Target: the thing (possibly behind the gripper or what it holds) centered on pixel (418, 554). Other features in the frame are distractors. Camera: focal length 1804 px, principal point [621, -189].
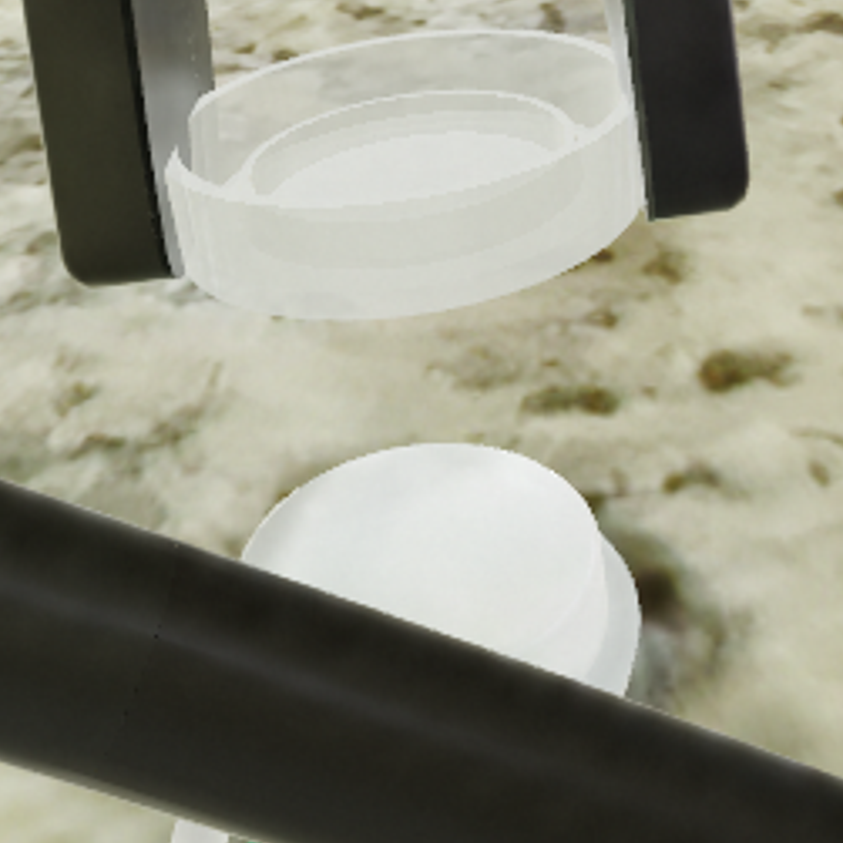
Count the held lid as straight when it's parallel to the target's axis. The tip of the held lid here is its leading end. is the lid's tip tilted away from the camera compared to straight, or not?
no
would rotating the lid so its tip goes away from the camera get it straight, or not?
yes
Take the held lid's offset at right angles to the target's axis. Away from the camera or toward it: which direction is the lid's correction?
Away from the camera.
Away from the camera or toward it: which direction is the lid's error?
Toward the camera.
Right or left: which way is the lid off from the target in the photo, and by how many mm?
Right, 2.2 mm
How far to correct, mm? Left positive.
2.2 mm
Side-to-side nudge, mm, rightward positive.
-2.2 mm
